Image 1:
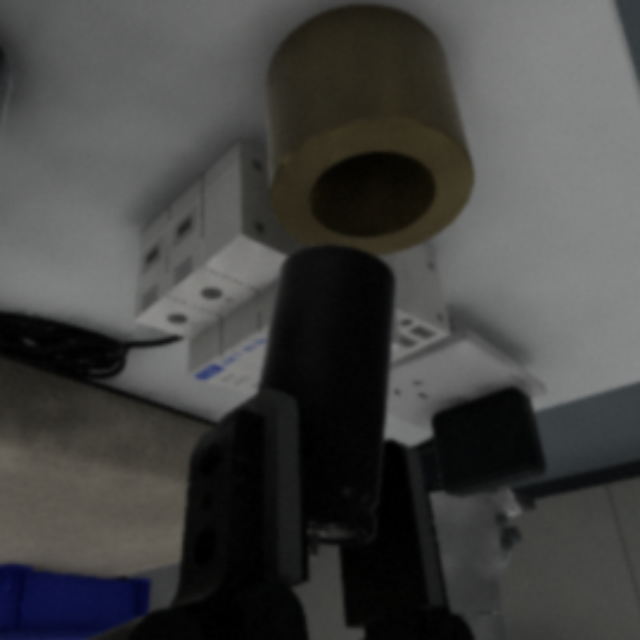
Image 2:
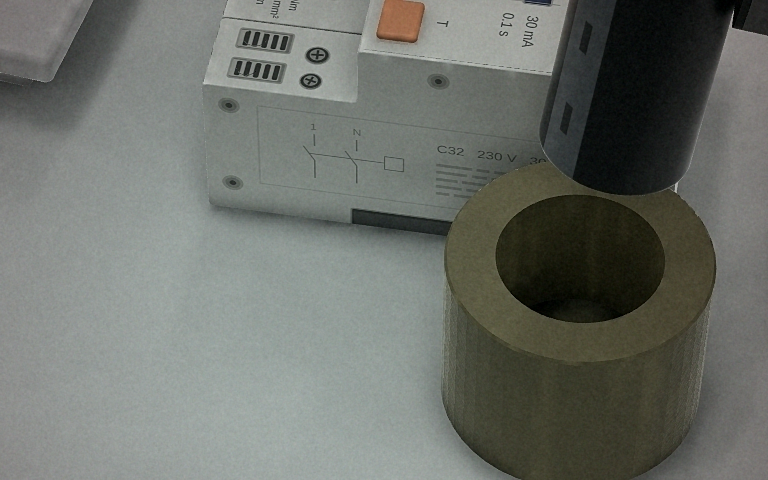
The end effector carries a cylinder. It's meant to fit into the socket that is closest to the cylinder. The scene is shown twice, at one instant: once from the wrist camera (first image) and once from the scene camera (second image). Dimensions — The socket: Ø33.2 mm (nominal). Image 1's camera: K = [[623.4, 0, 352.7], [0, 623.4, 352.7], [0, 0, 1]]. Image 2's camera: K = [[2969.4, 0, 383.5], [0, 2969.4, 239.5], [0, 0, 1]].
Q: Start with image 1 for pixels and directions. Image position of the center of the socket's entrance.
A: [372, 198]
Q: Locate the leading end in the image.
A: [338, 276]
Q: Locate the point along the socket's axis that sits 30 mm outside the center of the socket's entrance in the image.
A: [386, 295]
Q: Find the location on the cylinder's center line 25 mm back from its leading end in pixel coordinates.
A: [326, 366]
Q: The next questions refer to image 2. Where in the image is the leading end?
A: [613, 148]
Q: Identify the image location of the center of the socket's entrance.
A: [580, 257]
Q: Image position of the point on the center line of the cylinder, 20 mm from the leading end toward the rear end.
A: [634, 67]
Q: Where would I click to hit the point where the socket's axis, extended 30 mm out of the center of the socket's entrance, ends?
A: [588, 153]
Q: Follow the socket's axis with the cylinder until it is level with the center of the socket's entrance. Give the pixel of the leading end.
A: [607, 218]
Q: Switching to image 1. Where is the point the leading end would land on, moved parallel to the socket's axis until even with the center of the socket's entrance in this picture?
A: [332, 213]
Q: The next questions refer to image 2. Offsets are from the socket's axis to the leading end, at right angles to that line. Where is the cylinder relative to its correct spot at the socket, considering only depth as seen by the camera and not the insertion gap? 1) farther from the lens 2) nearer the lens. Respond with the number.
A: 1
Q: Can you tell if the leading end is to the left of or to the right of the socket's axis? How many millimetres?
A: 4.7 mm right
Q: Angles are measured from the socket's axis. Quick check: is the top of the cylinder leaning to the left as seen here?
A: No.
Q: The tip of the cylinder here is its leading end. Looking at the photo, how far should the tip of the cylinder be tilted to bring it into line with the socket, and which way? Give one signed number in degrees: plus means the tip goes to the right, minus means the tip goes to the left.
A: 7°
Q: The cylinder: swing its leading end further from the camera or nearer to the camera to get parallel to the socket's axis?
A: further
